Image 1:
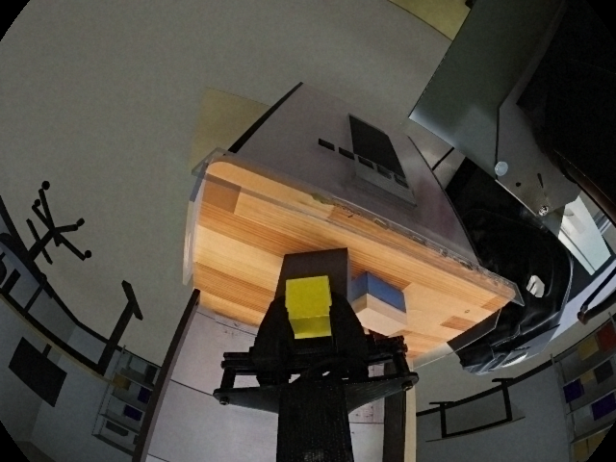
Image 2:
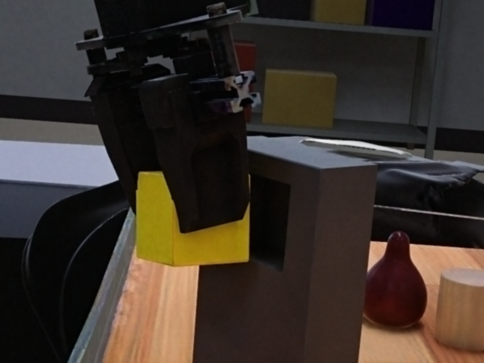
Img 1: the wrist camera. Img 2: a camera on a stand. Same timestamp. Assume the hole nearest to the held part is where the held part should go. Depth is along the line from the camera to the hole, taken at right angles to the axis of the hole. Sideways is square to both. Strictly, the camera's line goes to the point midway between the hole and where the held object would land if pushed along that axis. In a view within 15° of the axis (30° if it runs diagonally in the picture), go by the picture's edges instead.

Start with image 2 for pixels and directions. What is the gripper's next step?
Swing the held part's back end 3.2° toward the bottom of the picture and 7.8° to the near side, pivoting on its leading end. Roll it 8.5° clockwise, as seen from its back end. Move the held part 3 mm toward the bottom of the picture and 9 mm to the near side. Then slide it straight in.
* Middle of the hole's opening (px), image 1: (303, 322)
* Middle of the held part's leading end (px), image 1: (313, 318)
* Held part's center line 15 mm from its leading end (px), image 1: (310, 307)
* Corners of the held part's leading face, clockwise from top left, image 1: (293, 302), (330, 299), (335, 335), (293, 339)
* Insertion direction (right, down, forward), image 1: [0.26, 0.74, 0.62]
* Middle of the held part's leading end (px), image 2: (229, 214)
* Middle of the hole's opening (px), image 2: (259, 219)
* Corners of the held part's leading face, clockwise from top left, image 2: (209, 170), (251, 173), (250, 262), (208, 253)
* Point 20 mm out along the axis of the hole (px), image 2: (213, 225)
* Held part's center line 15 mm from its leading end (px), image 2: (190, 216)
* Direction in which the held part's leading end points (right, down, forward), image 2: [0.85, -0.02, 0.52]
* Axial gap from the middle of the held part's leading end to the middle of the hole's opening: 6 mm
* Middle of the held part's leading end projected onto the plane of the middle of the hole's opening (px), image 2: (242, 213)
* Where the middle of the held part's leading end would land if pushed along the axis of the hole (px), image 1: (315, 322)
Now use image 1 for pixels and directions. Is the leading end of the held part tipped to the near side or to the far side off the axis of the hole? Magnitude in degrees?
5.1° to the far side
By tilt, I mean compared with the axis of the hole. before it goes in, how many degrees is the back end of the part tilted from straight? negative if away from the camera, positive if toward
+5.1°
